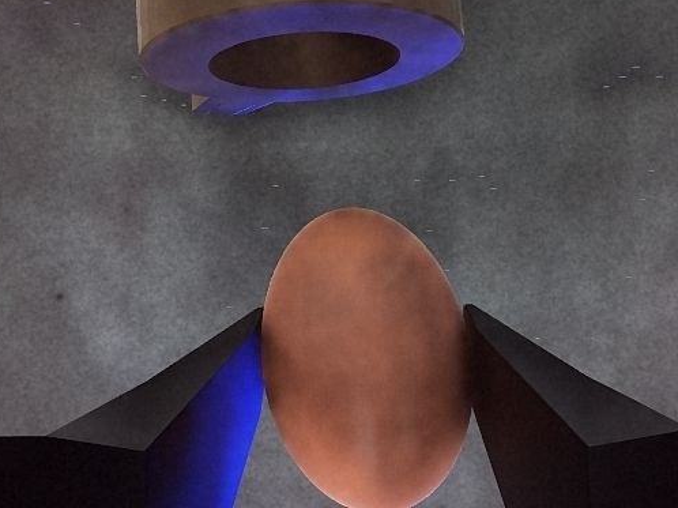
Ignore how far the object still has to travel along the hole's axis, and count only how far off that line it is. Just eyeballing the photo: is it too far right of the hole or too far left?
It's too far right.
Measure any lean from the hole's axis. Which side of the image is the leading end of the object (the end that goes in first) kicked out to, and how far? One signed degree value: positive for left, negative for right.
4°
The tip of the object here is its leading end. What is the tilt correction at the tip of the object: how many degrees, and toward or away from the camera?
15° toward the camera
